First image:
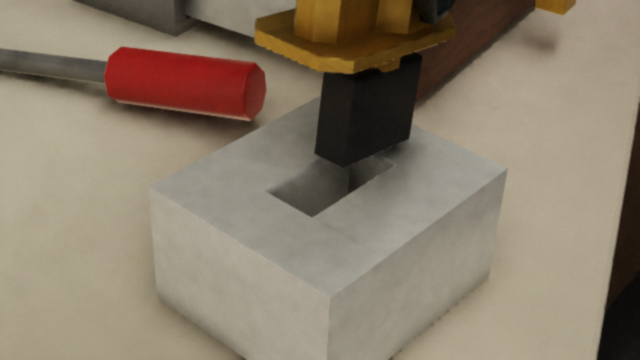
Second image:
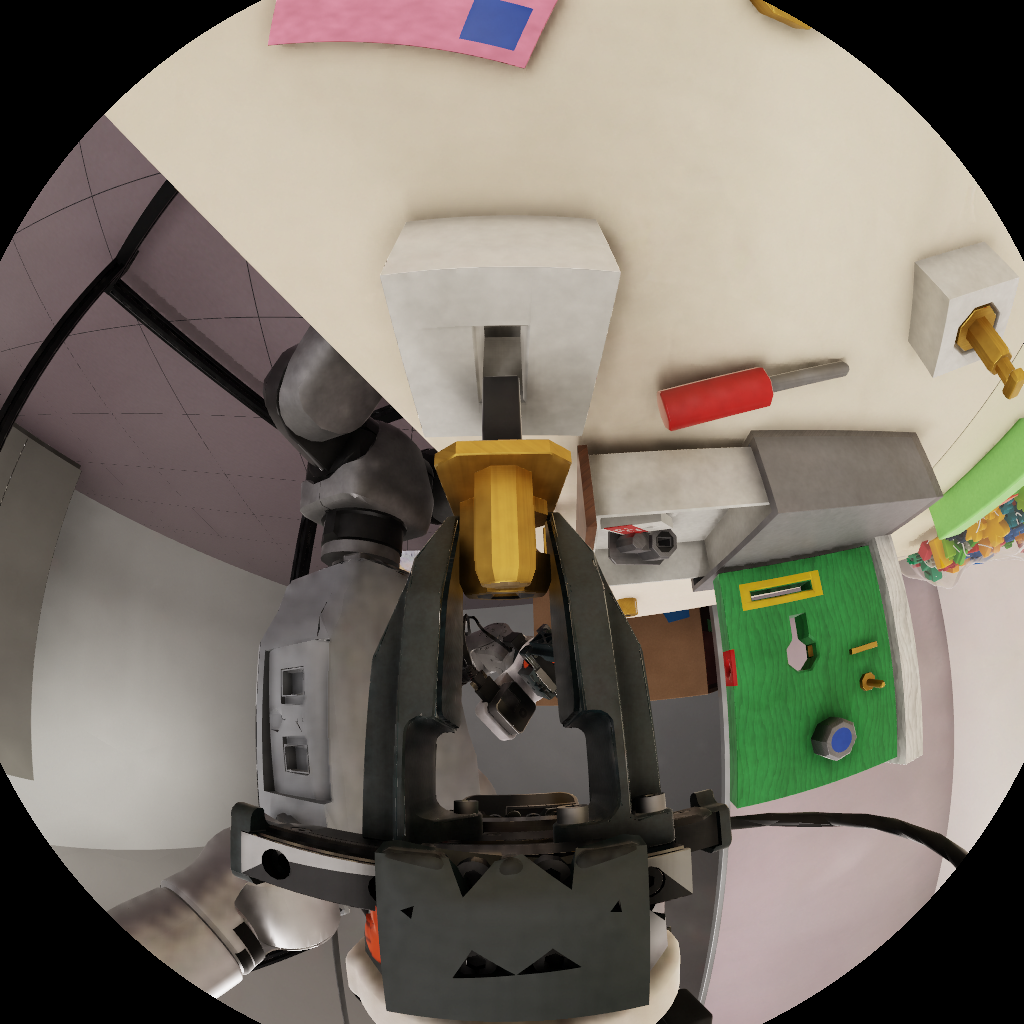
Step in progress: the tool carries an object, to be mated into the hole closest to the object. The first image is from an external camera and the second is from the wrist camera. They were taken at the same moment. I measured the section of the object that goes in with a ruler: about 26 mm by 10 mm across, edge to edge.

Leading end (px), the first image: [362, 148]
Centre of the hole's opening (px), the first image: [332, 176]
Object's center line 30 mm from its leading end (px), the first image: [378, 30]
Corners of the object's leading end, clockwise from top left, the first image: [311, 155], [379, 126], [410, 141], [343, 171]
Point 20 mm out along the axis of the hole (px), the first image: [336, 103]
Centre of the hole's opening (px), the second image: [501, 367]
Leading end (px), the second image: [501, 400]
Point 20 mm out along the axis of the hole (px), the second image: [501, 422]
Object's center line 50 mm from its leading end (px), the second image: [505, 568]
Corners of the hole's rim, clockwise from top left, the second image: [473, 327], [528, 326], [525, 402], [480, 402]
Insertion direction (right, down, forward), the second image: [-0.01, -0.90, 0.43]
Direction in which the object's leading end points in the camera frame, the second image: [-0.03, -0.95, 0.32]
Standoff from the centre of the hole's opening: 3.5 mm
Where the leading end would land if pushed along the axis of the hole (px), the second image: [501, 392]
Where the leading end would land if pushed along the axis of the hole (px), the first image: [361, 160]
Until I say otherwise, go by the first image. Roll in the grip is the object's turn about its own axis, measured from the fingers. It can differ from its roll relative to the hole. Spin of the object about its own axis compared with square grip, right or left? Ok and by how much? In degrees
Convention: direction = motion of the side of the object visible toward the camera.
Left, 1°
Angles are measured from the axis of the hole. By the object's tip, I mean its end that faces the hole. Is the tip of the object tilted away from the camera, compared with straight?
No
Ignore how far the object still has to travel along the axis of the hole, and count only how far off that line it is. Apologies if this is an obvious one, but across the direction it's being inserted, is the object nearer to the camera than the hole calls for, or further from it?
further
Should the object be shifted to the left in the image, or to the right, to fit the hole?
It should be shifted to the left.
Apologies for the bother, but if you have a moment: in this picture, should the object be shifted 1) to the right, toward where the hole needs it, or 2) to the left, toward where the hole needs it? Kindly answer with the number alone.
2
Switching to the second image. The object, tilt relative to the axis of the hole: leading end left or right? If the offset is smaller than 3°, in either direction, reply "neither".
neither
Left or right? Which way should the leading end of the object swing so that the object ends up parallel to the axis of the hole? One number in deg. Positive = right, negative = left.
1
